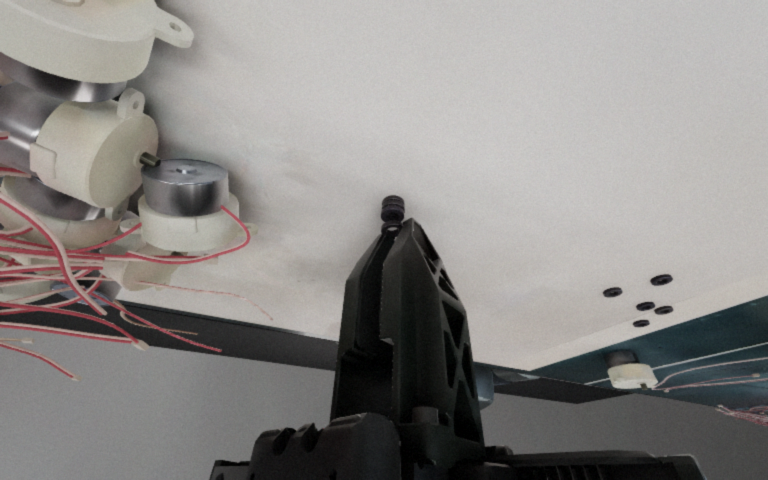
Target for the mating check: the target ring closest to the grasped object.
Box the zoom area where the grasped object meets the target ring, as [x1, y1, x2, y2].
[340, 190, 440, 290]
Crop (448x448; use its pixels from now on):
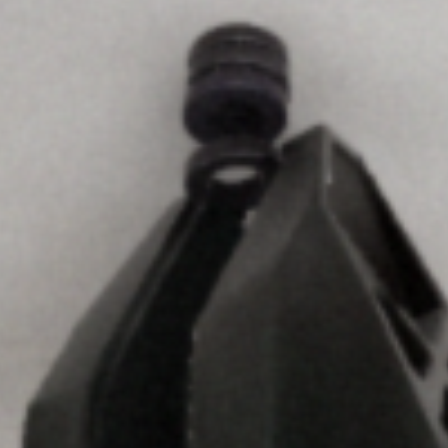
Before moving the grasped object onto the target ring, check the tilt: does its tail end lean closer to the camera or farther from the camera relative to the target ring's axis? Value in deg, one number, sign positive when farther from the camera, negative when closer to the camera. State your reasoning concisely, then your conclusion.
If it were straight, the grasped object would be seen about 50° from end-on
It's seen about 54° from end-on
Its tail end leans 54 - 50 = 4° farther from the camera, so its leading end points closer to the camera
So: +4
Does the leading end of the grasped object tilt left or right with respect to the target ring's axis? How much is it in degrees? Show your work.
Leading end at (234, 165)
10 mm back along its center line: (245, 258)
If it were straight, that would be at (232, 254)
The difference has a component of 12.2 px right
At about 11.48 px/mm, that's 12.2 / 11.48 = 1.1 mm
Its tail end leans asin(1.1 / 10) = 6° that way, so its leading end points left
So: 6 deg left
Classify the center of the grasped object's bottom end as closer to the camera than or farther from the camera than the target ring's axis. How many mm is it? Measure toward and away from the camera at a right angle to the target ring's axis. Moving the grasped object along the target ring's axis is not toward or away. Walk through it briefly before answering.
Leading end at (234, 165), target ring at (234, 120)
Gap along the axis ≈ 1.4 mm
Pushed straight on, it lands at (234, 153)
Its miss has a component of 32.9 px farther from the camera
Scale that way ≈ 7.25 px/mm
Offset = 32.9 / 7.25 = 4.5 mm
So: 4.5 mm farther
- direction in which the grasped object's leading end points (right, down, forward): [-0.08, -0.83, 0.55]
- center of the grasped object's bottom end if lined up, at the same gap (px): (234, 133)
